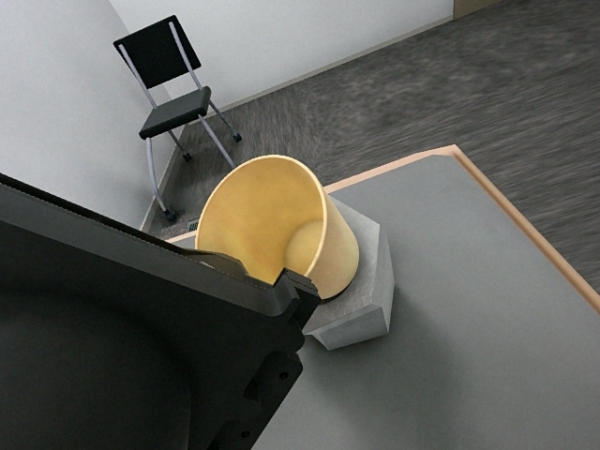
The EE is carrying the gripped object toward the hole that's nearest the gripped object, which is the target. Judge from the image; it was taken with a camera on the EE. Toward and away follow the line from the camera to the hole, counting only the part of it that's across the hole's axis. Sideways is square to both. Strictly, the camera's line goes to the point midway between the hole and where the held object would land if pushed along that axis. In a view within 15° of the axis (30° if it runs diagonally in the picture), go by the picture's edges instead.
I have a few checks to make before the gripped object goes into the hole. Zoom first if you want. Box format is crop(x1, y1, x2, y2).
crop(250, 150, 460, 360)
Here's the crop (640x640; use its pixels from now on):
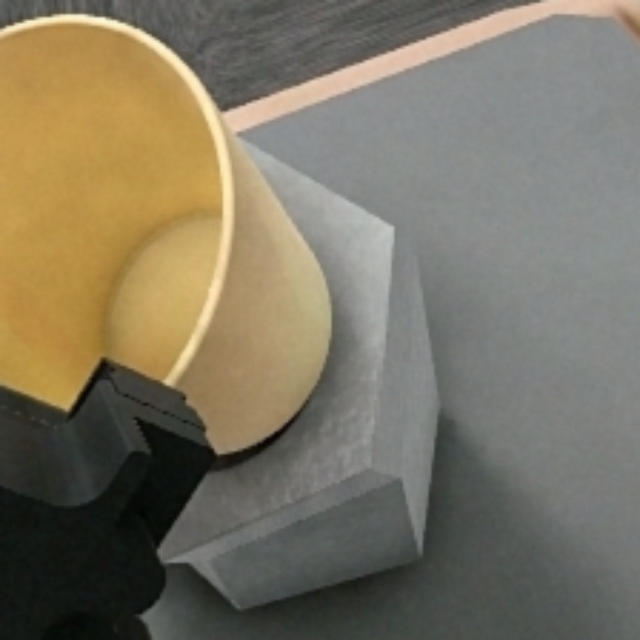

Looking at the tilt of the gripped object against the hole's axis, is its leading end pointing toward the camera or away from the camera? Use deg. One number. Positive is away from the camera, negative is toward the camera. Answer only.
-1

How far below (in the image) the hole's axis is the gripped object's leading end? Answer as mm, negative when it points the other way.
-3.0

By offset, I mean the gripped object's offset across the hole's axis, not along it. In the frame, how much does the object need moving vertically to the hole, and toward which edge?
3.0 mm, toward the bottom edge

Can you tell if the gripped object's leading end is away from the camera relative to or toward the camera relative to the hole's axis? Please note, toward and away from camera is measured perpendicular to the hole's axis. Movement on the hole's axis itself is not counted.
toward

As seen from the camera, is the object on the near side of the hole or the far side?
near

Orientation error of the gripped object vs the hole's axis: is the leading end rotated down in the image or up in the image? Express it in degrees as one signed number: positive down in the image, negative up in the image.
-1
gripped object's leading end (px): (211, 326)
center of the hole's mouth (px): (191, 330)
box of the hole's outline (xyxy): [71, 198, 326, 474]
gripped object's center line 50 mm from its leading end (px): (96, 276)
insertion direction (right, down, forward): [0.45, 0.29, 0.85]
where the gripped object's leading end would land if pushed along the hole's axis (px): (214, 327)
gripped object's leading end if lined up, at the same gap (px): (188, 329)
